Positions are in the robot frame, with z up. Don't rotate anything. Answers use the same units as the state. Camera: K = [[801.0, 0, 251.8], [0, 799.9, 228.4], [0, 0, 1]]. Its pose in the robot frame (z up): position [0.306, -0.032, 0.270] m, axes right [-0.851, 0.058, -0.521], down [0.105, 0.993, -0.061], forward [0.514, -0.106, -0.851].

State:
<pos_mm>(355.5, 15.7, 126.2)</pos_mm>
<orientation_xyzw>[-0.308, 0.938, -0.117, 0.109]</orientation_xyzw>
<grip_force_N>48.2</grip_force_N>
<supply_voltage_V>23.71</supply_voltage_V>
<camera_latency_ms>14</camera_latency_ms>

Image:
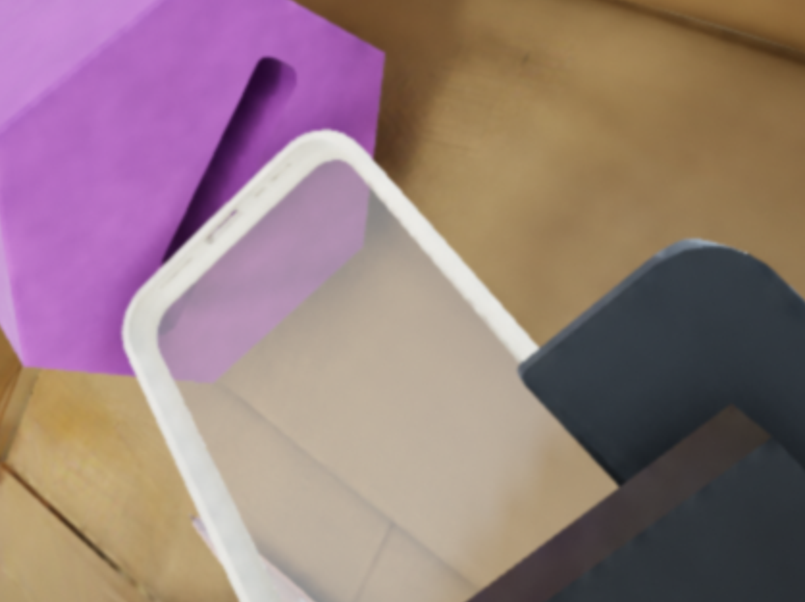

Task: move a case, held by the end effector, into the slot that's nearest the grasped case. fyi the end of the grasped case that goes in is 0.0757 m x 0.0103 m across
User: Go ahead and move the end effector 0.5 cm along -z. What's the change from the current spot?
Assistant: (0.0, 0.0, -5.0)
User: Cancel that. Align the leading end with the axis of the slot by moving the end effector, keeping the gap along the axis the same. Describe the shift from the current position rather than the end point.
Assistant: (-1.6, -0.5, -3.3)
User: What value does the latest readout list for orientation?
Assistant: [-0.308, 0.938, -0.117, 0.109]
